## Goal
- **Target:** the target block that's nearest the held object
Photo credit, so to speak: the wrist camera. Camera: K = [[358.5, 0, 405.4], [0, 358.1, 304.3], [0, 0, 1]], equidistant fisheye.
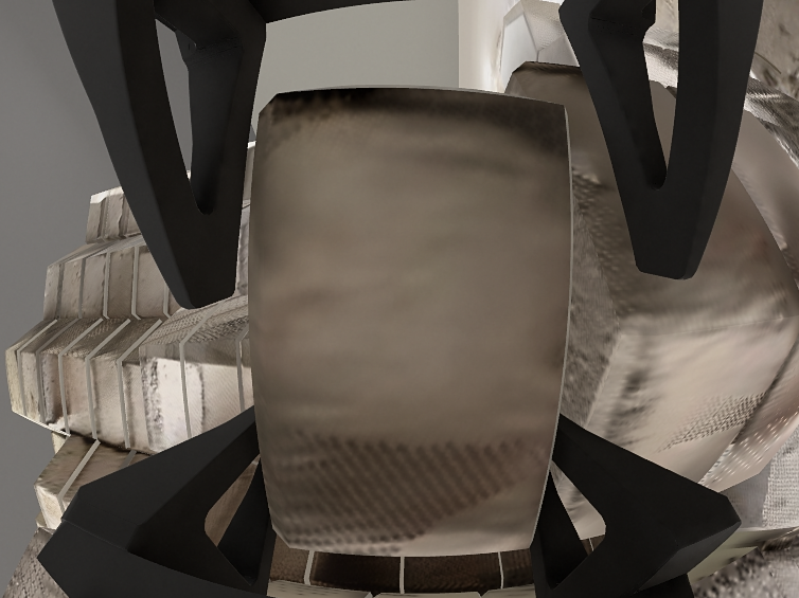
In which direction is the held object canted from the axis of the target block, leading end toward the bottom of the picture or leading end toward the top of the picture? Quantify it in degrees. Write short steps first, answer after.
Leading end at (479, 307)
50 mm back along its center line: (375, 305)
If it were straight, that would be at (376, 312)
The difference has a component of 7.8 px toward the top of the picture
At about 2.07 px/mm, that's 7.8 / 2.07 = 3.8 mm
Its rear end leans asin(3.8 / 50) = 4° that way, so its leading end points toward the bottom of the picture
Final answer: Down, 4 degrees
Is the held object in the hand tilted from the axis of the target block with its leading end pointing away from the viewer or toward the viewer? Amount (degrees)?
Away, 4 degrees
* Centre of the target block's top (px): (504, 308)
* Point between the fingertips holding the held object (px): (405, 405)
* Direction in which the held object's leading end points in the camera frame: [1.00, 0.02, 0.01]
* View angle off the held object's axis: 77 degrees
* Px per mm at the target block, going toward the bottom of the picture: 2.0
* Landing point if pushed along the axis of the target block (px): (505, 305)
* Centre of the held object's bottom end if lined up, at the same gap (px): (479, 309)
